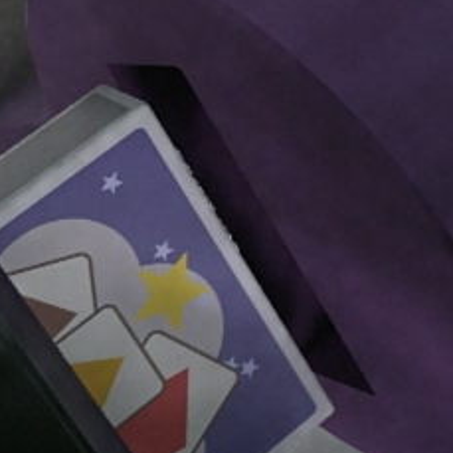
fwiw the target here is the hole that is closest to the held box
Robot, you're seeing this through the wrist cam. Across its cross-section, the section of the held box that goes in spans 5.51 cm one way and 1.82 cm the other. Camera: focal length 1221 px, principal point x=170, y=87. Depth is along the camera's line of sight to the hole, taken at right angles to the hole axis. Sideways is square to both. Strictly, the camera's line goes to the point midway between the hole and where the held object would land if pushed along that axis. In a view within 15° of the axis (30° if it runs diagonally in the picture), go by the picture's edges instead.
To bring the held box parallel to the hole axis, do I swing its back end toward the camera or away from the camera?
toward

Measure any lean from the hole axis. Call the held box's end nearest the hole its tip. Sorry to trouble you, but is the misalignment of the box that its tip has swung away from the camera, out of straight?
No

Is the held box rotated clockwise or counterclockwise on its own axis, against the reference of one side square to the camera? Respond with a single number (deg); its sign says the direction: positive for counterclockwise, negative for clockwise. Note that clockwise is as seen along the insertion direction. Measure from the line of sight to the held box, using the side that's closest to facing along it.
-27.1

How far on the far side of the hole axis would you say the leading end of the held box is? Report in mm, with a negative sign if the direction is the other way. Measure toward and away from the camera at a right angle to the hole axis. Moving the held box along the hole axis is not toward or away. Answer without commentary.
-0.2

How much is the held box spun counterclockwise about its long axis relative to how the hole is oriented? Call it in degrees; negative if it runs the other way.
-0.6

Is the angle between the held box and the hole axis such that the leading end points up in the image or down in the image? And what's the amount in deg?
4.5° down

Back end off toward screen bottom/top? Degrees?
Toward screen top, 4.5°

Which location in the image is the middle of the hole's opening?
x=240, y=230

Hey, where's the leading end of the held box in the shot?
x=222, y=245

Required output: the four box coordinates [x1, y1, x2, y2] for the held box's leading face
[104, 80, 339, 409]

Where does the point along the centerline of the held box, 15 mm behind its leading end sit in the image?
x=138, y=310

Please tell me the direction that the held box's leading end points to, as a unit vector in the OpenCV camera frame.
[0.79, -0.57, 0.23]

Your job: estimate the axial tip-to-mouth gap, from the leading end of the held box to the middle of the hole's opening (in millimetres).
3.8

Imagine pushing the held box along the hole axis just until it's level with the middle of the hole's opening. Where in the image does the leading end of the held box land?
x=240, y=229

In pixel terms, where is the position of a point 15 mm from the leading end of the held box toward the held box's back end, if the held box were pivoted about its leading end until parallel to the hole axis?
x=146, y=314
